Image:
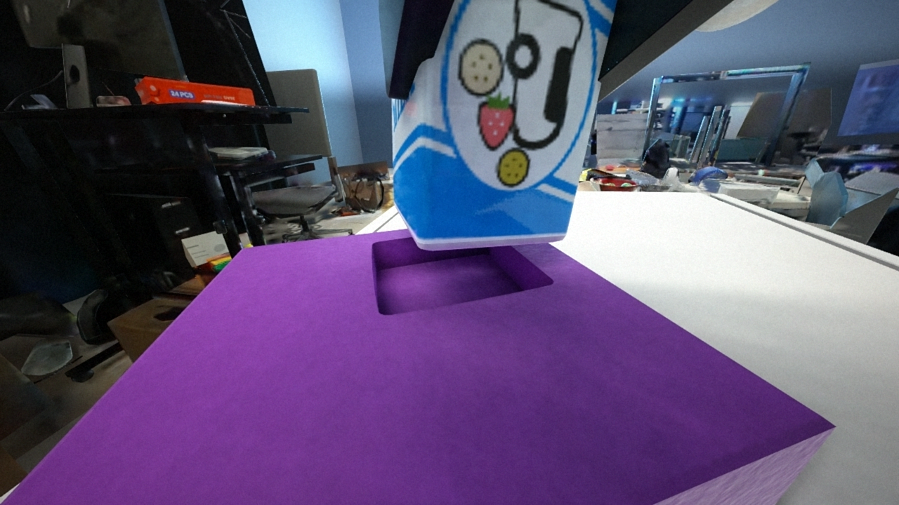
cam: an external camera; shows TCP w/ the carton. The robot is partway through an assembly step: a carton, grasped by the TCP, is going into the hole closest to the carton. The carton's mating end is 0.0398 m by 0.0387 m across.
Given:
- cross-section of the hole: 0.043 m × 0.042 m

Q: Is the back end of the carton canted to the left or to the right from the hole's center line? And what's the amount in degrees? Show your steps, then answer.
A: Bottom at [469, 223]
30 mm back along its center line: [479, 108]
If it were straight, that would be at [468, 107]
The difference has a component of 10.7 px to the right
At about 4.06 px/mm, that's 10.7 / 4.06 = 2.6 mm
Its back end leans asin(2.6 / 30) = 5° that way, so its bottom points to the left
=> Right, 5 deg
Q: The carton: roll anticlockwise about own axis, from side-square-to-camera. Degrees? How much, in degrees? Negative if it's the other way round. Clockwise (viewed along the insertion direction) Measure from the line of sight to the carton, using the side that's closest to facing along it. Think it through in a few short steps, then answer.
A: Across its bottom, its midline runs from [403, 226] to [526, 221]
Square to the camera, that would run from [404, 218] to [535, 229]
So it's rolled about 23° anticlockwise
=> 23
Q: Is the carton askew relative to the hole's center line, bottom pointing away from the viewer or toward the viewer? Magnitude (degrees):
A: Toward, 2 deg
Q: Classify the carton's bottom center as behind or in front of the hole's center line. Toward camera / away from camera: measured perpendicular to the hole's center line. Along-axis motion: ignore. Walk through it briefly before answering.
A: Bottom at [469, 223], hole at [448, 259]
Gap along the axis ≈ 8.6 mm
Pushed straight in, it lands at [469, 250]
Its miss has a component of 8.5 px away from the viewer
Scale that way ≈ 1.45 px/mm
Offset = 8.5 / 1.45 = 5.9 mm
=> Behind
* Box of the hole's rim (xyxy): [370, 227, 559, 319]
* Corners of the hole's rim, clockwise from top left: [370, 242], [488, 227], [559, 284], [376, 319]
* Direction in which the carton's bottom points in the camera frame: [-0.06, 0.92, 0.39]
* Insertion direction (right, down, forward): [0.03, 0.91, 0.41]
